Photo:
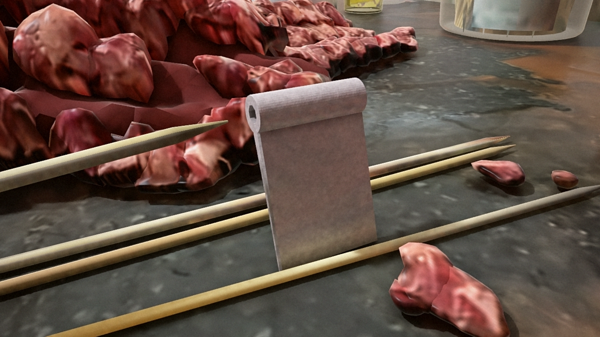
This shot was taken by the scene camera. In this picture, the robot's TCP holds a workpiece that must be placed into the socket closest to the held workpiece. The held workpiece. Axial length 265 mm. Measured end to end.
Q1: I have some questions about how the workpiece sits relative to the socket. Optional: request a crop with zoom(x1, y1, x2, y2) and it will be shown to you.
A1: zoom(120, 30, 310, 220)
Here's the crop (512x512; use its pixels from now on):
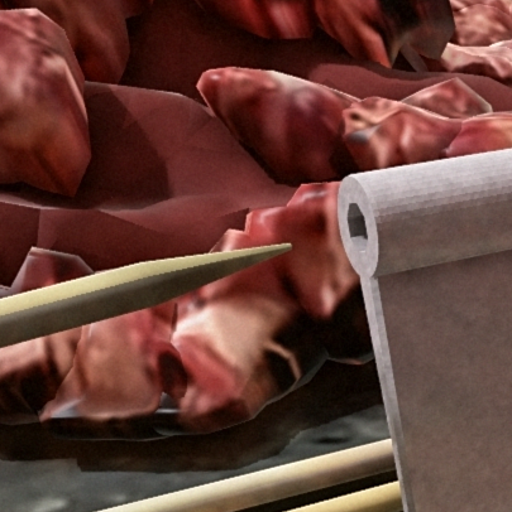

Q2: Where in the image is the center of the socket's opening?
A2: (357, 227)

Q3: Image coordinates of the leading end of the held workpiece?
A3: (290, 246)

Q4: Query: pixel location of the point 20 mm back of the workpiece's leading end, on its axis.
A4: (110, 294)

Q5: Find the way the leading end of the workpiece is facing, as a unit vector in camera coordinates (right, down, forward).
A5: [0.88, -0.29, 0.38]

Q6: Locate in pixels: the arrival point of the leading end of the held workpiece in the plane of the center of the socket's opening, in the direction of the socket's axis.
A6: (353, 234)

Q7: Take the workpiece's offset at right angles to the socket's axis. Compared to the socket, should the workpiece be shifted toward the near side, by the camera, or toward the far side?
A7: Toward the near side, 1.6 mm.

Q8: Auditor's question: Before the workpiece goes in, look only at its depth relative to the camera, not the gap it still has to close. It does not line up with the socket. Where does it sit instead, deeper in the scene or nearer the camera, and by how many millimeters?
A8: Deeper in the scene, 1.6 mm

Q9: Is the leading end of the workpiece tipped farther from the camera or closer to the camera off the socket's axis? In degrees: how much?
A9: closer, 1.5°

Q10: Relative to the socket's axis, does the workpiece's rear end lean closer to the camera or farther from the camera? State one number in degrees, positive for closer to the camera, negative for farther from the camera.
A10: -1.5

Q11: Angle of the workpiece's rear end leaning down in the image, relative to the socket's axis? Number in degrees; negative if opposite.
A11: 4.3

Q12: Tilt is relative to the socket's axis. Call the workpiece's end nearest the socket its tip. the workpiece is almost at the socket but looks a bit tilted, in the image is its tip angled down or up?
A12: its tip is angled up.
